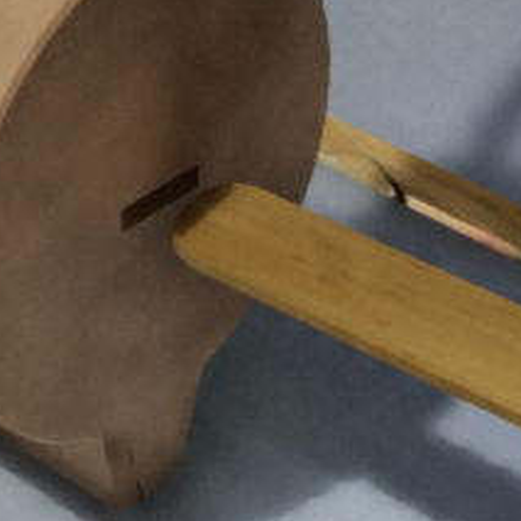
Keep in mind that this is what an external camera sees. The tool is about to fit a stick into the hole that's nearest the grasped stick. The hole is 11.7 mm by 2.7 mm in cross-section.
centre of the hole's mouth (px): (160, 197)
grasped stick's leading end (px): (187, 210)
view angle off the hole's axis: 57°
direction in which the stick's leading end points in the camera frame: [-0.77, -0.46, 0.45]
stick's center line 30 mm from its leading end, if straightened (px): (430, 337)
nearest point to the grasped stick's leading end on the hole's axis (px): (185, 210)
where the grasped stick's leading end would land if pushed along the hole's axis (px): (163, 197)
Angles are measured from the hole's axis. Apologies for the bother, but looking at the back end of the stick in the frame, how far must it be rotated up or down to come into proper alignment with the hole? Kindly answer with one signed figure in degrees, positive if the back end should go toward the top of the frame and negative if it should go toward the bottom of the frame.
-2°
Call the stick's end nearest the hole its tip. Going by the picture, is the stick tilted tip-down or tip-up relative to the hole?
tip-down
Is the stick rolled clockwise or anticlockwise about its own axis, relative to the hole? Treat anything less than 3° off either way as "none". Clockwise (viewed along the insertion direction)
anticlockwise
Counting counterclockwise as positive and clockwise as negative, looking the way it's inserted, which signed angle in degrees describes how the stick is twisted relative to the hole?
15°
